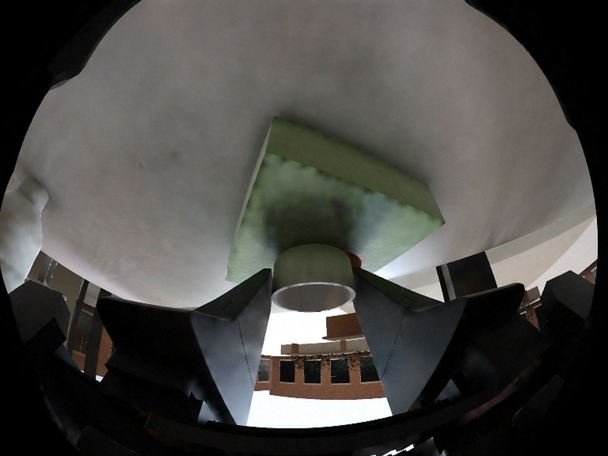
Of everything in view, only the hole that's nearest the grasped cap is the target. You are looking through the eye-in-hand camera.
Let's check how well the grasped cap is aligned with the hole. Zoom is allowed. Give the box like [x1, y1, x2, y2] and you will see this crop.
[190, 160, 380, 350]
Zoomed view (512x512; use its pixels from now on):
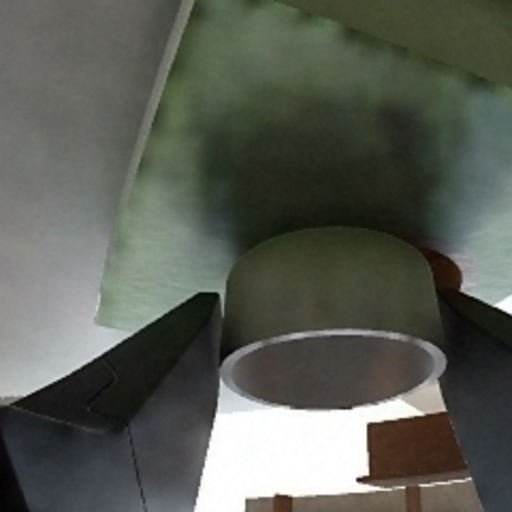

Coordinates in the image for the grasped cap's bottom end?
(329, 279)

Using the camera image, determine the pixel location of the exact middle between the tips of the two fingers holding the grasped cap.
(316, 318)

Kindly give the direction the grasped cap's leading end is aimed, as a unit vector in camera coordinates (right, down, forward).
[-0.01, -0.78, 0.63]

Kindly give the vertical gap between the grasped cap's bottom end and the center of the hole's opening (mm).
1.1 mm

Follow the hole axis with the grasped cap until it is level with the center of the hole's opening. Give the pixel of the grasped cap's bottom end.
(329, 274)

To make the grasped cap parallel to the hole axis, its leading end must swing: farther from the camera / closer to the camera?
Closer

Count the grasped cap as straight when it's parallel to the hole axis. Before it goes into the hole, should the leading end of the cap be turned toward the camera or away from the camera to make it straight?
toward

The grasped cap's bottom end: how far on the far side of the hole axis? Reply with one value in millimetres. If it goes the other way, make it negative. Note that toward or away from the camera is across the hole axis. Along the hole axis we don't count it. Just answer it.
-9.1

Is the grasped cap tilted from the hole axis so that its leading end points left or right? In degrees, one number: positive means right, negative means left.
-1
